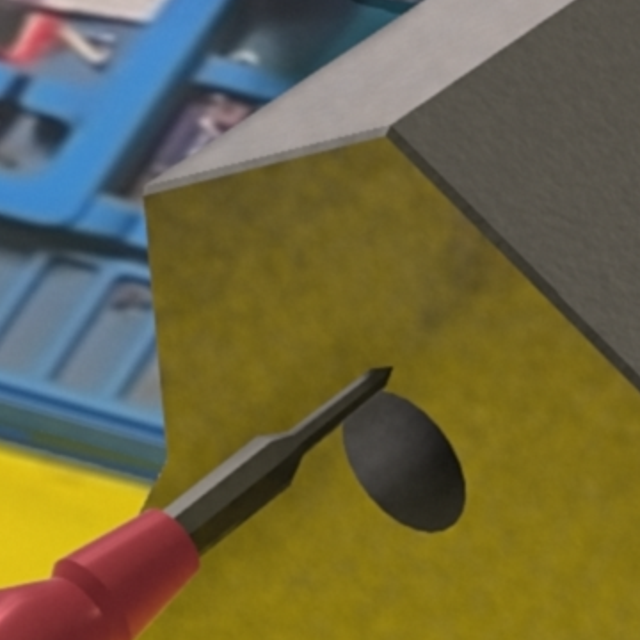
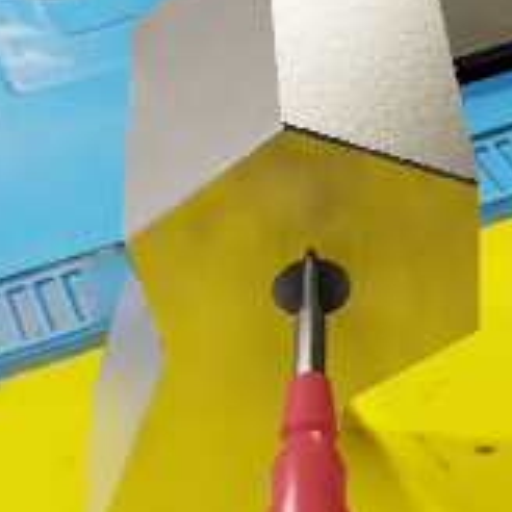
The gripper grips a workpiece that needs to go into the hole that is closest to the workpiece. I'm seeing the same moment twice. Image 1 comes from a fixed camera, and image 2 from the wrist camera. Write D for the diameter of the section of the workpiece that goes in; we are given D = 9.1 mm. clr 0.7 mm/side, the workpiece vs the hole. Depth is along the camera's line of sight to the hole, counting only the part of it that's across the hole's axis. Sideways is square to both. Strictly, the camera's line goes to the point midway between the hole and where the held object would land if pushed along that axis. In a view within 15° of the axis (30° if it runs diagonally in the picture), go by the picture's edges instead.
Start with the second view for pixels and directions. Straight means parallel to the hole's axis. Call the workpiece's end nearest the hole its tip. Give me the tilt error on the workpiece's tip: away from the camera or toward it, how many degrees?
Toward the camera, 9°
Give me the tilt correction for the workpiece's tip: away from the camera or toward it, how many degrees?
Away from the camera, 9°
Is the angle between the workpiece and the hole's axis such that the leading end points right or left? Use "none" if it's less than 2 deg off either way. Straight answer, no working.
right
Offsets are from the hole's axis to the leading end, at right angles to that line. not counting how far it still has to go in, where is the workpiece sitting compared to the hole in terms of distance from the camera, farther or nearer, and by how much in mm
nearer, 8.9 mm
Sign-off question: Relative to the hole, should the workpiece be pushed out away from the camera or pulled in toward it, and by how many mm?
Out away from the camera, 8.9 mm
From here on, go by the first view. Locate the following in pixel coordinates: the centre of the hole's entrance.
(403, 462)
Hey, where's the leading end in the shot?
(394, 365)
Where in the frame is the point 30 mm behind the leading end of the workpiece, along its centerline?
(56, 633)
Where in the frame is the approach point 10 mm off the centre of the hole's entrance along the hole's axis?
(304, 535)
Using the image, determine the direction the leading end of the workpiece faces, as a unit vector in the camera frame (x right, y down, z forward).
[0.70, -0.58, 0.42]
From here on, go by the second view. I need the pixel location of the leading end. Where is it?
(311, 245)
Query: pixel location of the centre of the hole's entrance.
(311, 289)
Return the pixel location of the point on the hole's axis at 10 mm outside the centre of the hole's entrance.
(316, 345)
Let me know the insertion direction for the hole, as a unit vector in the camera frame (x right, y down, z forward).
[-0.05, -0.83, 0.55]
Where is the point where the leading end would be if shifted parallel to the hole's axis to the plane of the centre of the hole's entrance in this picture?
(310, 236)
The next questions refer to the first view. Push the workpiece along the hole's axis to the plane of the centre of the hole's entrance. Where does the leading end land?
(409, 354)
